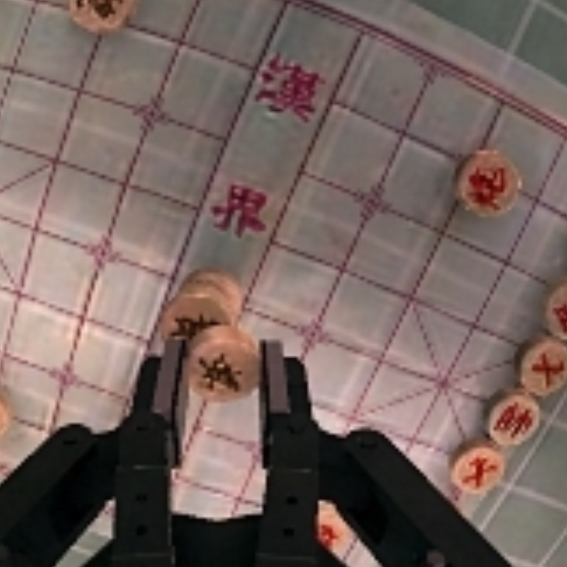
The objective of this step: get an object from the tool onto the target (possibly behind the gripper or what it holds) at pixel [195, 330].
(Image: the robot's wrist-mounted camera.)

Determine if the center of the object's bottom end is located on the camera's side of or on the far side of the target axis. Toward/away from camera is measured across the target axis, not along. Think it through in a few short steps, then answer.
Leading end at (223, 355), target at (195, 330)
Gap along the axis ≈ 6.2 mm
Pushed straight on, it lands at (225, 348)
Its miss has a component of 9.3 px away from the camera
Scale that way ≈ 2.79 px/mm
Offset = 9.3 / 2.79 = 3.3 mm
Final answer: Far side
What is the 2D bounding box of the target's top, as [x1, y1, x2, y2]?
[159, 294, 232, 364]
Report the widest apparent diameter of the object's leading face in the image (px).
76
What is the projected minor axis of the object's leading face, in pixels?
62
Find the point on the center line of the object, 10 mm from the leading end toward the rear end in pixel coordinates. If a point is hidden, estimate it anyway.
(223, 373)
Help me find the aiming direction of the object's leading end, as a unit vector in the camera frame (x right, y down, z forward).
[-0.06, -0.60, 0.80]
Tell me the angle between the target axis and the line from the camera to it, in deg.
21
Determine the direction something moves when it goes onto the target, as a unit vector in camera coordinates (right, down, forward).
[-0.02, -0.40, 0.92]
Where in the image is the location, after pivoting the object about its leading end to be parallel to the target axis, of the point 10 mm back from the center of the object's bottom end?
(221, 367)
